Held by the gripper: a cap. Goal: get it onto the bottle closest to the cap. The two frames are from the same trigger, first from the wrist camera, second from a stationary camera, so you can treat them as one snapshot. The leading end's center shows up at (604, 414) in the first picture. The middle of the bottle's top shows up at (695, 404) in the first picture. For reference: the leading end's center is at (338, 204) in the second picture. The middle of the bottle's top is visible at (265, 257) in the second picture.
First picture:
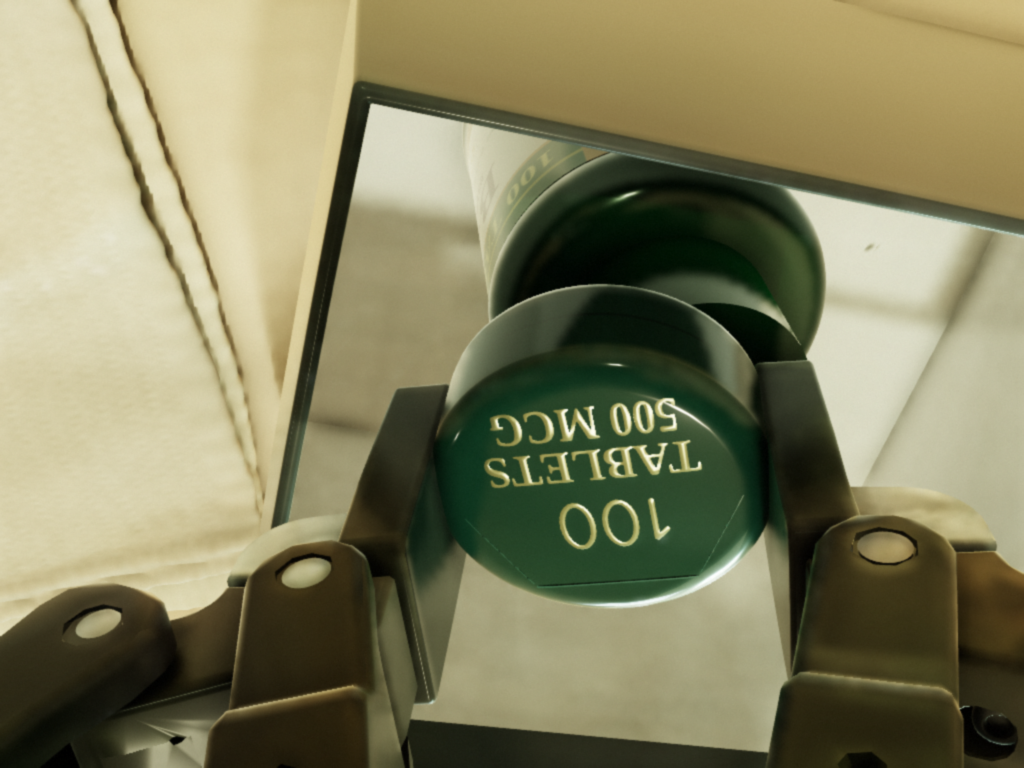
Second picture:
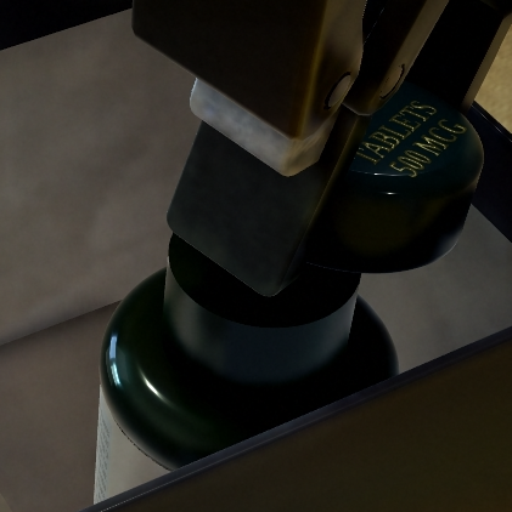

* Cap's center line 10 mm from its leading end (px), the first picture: (601, 467)
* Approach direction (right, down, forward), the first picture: [-0.09, -0.56, 0.83]
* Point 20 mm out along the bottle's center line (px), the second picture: (278, 163)
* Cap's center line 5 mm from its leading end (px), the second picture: (344, 178)
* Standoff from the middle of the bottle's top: 5.4 mm
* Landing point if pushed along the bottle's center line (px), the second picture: (333, 229)
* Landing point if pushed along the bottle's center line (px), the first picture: (598, 390)
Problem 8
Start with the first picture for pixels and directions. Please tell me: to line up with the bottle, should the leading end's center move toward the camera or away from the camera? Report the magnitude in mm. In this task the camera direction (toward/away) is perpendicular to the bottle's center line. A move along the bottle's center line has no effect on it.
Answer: 7.1 mm away
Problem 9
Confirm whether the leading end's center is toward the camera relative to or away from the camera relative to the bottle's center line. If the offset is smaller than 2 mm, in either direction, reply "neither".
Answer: Toward
